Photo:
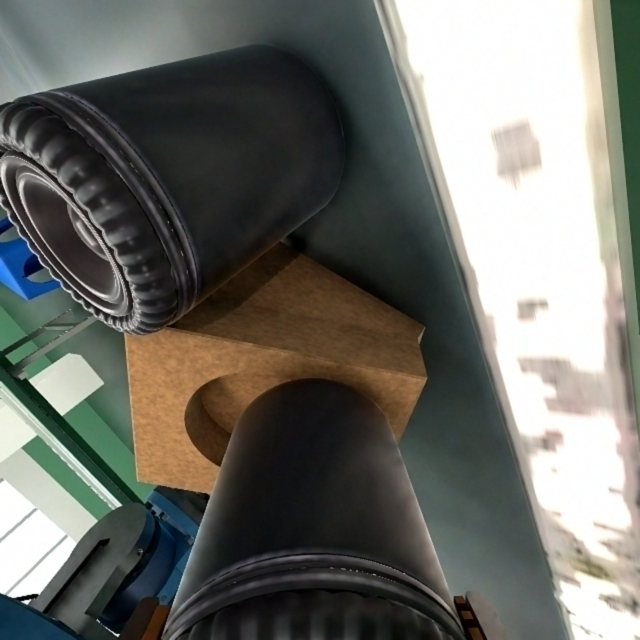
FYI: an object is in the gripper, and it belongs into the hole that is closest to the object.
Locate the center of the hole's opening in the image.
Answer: (260, 431)
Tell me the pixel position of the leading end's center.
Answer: (312, 445)
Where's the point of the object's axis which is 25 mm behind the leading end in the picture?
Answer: (313, 494)
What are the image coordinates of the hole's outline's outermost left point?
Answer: (184, 419)
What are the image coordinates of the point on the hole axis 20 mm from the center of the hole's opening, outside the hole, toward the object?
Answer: (249, 474)
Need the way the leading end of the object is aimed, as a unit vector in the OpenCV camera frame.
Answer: [-0.02, -0.31, 0.95]
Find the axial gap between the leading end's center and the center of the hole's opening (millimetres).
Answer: 9
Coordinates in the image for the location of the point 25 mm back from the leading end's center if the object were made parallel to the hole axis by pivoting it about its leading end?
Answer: (306, 507)
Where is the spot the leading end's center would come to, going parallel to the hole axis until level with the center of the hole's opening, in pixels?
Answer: (314, 427)
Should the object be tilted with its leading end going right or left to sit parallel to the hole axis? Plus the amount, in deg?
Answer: 2 degrees right
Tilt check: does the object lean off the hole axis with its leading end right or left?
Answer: left
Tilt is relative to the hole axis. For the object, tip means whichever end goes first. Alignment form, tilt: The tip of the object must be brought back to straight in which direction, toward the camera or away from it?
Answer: The tip must be brought back 14° toward the camera.
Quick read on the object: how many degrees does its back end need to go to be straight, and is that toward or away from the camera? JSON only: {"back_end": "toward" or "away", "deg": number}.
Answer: {"back_end": "away", "deg": 14}
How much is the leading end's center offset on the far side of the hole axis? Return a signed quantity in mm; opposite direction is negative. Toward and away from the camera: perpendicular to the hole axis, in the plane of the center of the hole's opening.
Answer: -7
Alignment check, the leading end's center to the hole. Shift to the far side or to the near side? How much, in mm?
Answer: 7 mm to the far side
